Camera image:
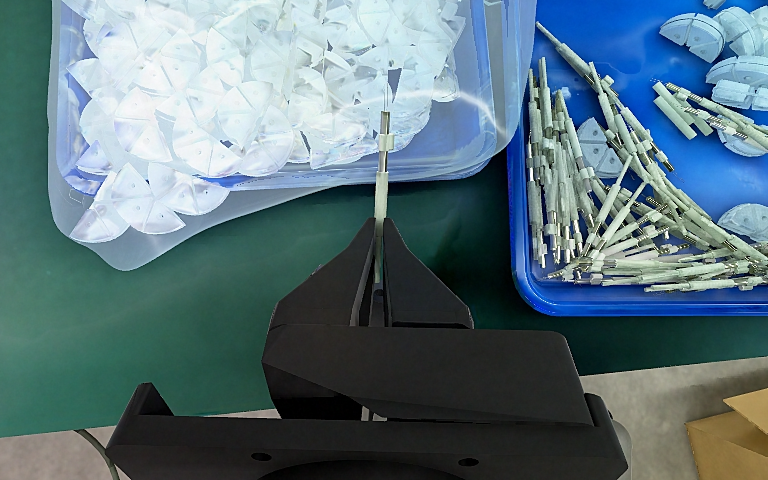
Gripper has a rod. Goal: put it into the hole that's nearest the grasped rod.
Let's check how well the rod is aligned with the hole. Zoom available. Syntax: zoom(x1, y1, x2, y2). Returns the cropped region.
zoom(320, 200, 420, 300)
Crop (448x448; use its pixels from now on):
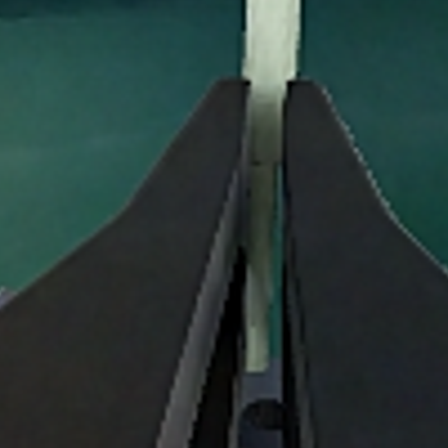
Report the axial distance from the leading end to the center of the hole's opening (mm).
4 mm
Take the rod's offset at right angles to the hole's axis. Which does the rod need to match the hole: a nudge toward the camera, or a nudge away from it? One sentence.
It needs a nudge toward the camera.
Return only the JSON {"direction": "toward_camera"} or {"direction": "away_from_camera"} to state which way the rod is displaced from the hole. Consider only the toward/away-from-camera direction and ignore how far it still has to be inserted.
{"direction": "away_from_camera"}
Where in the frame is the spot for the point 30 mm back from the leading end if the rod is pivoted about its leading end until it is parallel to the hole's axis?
(289, 78)
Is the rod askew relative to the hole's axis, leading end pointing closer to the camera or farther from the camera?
Closer
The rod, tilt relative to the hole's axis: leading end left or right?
Right
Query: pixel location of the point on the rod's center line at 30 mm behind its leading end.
(270, 66)
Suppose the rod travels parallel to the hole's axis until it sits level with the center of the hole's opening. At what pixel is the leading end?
(250, 400)
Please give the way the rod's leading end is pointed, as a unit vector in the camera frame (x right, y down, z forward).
[-0.05, 0.94, 0.35]
